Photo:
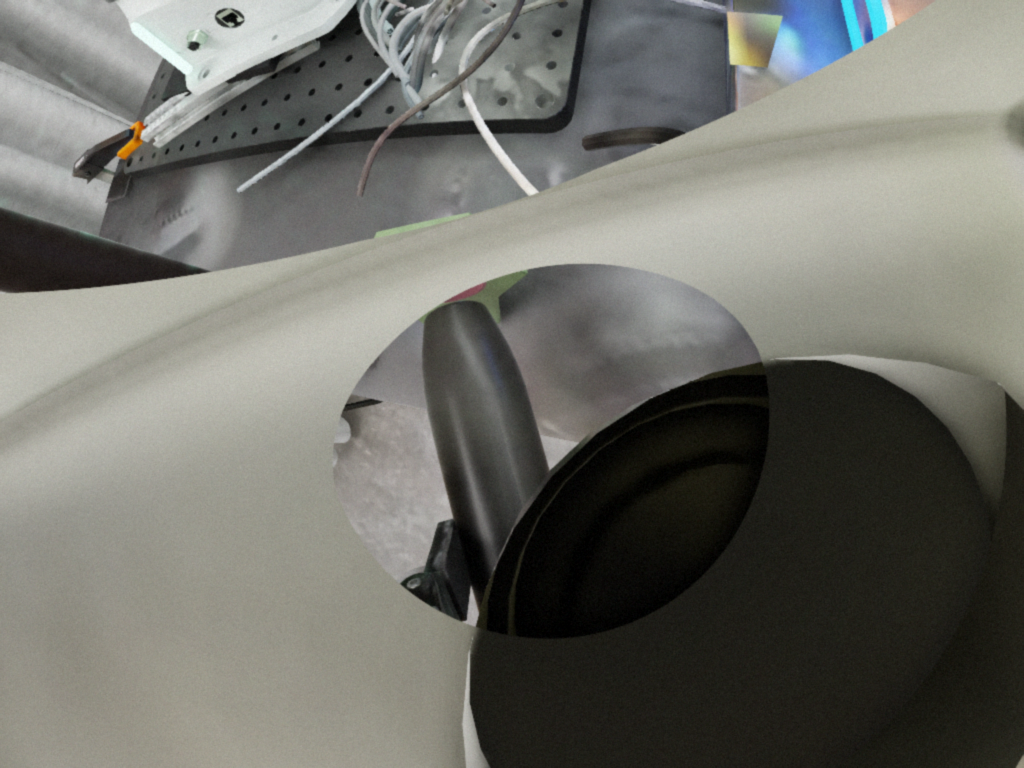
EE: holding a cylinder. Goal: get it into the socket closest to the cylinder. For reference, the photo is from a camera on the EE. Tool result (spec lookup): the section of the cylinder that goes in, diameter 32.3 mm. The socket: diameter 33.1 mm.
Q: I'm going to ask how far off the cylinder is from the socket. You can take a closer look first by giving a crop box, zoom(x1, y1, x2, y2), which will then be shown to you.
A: zoom(300, 230, 650, 580)
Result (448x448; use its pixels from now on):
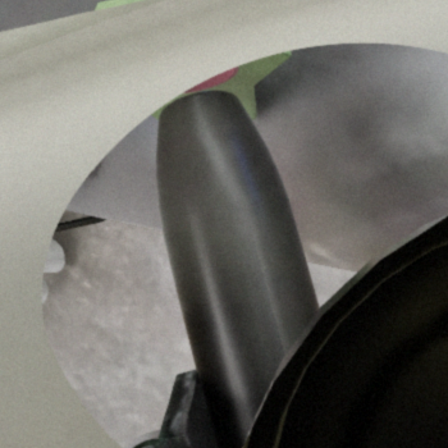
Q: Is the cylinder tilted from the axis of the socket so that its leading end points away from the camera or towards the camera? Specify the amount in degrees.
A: away, 4°
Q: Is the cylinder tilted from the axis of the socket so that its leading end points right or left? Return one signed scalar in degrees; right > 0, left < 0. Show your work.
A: Leading end at (197, 105)
50 mm back along its center line: (238, 262)
If it were straight, that would be at (222, 266)
The difference has a component of 16.1 px right
At about 3.4 px/mm, that's 16.1 / 3.4 = 4.7 mm
Its back end leans asin(4.7 / 50) = 5° that way, so its leading end points left
Answer: -5
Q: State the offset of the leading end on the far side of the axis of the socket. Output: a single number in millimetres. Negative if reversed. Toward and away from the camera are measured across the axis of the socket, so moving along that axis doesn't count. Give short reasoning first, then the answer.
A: Leading end at (197, 105), socket at (183, 76)
Gap along the axis ≈ 10.5 mm
Pushed straight in, it lands at (193, 73)
Its miss has a component of 1.9 px towards the camera
Scale that way ≈ 1.03 px/mm
Offset = 1.9 / 1.03 = 1.8 mm
Answer: -1.8
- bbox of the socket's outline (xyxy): [132, 57, 234, 93]
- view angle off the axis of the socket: 71°
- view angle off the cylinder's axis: 70°
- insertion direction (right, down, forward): [-0.16, -0.98, 0.13]
